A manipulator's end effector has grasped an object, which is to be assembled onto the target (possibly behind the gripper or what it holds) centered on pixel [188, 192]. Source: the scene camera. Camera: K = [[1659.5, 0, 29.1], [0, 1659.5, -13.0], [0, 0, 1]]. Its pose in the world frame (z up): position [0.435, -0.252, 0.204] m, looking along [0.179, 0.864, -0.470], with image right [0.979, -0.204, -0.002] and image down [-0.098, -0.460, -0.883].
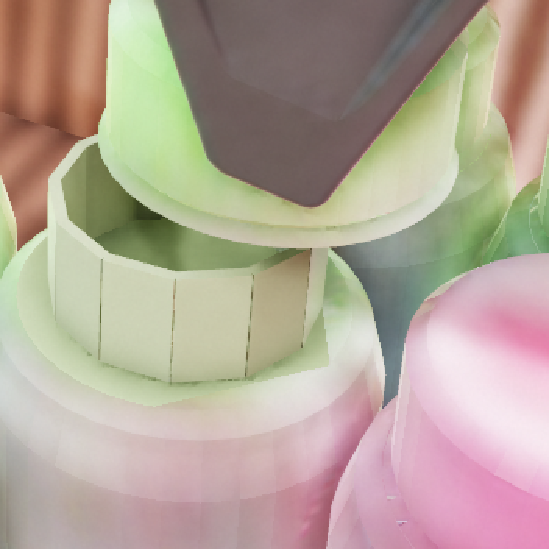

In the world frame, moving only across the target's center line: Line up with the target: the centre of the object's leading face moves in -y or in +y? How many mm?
+y, 3.4 mm
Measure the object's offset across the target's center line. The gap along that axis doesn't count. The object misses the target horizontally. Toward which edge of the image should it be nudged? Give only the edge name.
left
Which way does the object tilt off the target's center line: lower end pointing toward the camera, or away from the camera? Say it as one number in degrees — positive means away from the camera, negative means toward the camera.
0
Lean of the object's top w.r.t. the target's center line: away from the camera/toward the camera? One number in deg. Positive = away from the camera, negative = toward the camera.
0
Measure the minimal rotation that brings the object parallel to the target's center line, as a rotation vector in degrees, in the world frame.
[0, 0, 0]
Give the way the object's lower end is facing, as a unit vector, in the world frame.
[-0.01, 0.00, -1.00]
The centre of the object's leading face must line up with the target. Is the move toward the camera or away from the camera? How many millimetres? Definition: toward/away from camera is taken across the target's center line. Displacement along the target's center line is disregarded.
Away, 0.3 mm
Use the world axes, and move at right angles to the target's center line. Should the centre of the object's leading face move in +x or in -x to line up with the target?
-x
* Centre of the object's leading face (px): [275, 140]
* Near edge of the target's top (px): [179, 280]
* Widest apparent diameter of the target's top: 282 px
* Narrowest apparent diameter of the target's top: 162 px
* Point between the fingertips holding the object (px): [246, 85]
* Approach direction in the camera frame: [0.00, 0.88, 0.47]
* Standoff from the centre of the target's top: 8.0 mm
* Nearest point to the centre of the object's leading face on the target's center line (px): [191, 132]
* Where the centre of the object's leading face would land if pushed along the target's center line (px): [271, 200]
